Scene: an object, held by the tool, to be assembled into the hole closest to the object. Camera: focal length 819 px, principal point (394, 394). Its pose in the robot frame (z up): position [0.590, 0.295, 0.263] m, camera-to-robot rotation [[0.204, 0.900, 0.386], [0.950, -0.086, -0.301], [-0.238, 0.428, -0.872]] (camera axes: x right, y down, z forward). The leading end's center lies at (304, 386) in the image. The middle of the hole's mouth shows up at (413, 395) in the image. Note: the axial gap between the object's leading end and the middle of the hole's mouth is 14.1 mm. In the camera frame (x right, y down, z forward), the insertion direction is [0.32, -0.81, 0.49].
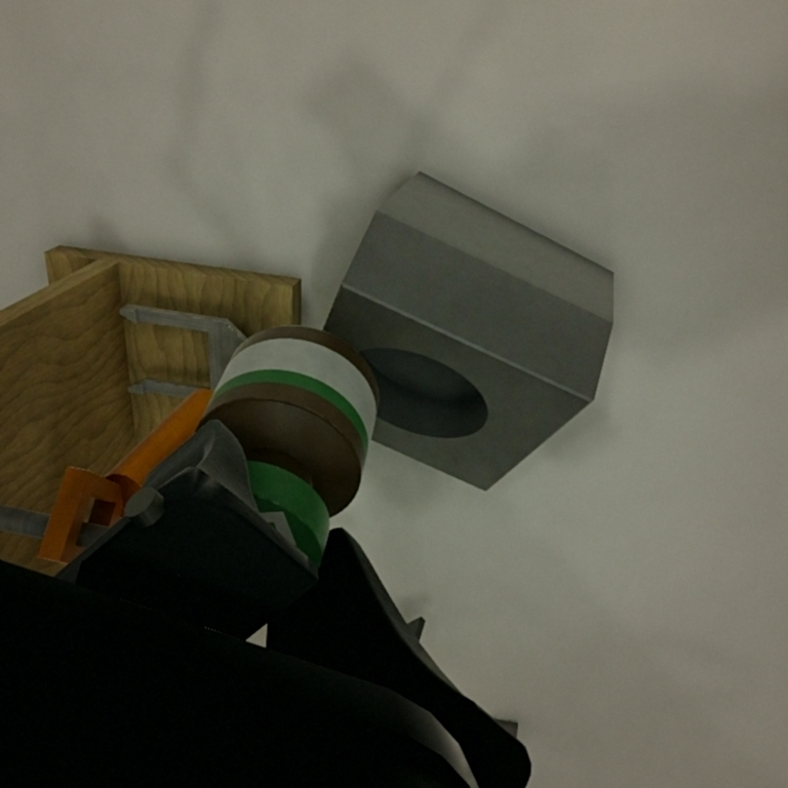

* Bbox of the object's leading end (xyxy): [230, 322, 379, 443]
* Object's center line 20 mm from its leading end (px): (287, 433)
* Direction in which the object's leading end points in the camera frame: [0.13, -0.61, 0.78]
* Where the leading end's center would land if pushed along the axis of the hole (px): (323, 346)

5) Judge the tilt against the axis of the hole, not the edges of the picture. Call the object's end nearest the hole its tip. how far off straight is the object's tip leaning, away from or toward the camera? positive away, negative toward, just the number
+23°

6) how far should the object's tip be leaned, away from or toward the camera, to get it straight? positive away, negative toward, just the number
-23°

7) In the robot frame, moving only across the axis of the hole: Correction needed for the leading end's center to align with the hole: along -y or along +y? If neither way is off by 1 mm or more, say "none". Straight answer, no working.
+y

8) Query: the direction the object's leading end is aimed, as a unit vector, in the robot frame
[-0.22, -0.06, -0.97]

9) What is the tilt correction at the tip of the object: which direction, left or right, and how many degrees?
Right, 5°

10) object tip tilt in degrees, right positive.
-5

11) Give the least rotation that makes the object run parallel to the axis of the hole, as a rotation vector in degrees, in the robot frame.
[16, 16, -5]

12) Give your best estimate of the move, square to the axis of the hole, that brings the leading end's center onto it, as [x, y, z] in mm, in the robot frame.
[20.3, 21.2, -5.6]

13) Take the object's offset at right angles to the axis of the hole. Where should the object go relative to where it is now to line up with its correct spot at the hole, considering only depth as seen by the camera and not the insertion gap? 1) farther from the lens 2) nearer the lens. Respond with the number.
1
